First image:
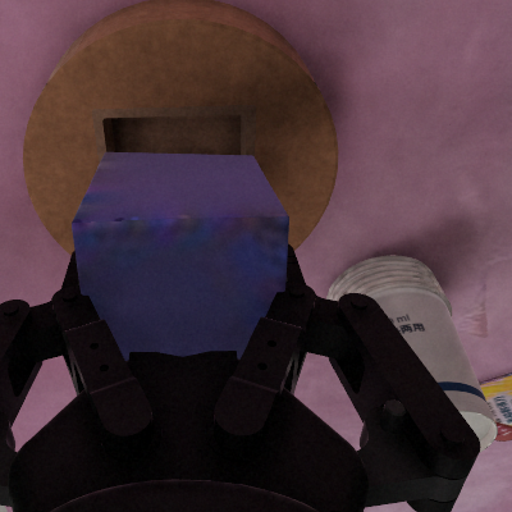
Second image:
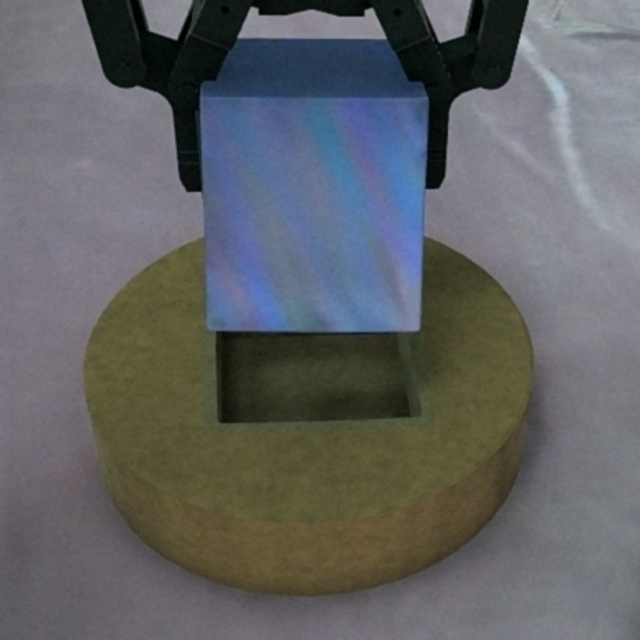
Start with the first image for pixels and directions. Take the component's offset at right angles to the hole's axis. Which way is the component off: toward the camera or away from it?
Away from the camera, 4.0 mm.
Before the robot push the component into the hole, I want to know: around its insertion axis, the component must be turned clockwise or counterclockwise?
Counterclockwise
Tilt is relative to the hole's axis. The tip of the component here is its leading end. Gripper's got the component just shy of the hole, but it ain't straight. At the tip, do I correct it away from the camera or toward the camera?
Toward
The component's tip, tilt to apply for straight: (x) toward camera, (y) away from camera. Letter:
x
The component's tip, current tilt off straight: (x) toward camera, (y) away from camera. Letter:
y
